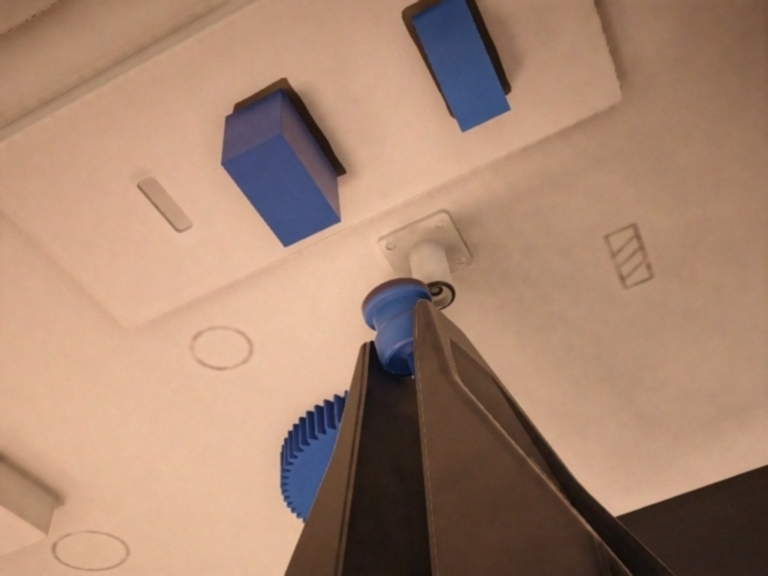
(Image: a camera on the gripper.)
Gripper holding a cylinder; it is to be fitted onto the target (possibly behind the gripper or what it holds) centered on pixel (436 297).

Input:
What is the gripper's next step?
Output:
Swing the cylinder's back end 8° left and 11° closer to the camera, pivoting on its leading end. Shift the cylinder 0.88 cm right and 0.58 cm farther from the camera. Then guide it straight on.
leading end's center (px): (394, 299)
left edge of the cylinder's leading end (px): (361, 310)
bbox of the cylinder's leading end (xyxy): [360, 275, 428, 321]
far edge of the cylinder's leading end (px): (398, 319)
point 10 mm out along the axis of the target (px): (444, 329)
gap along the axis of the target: 0.43 cm
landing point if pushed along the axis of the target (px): (392, 285)
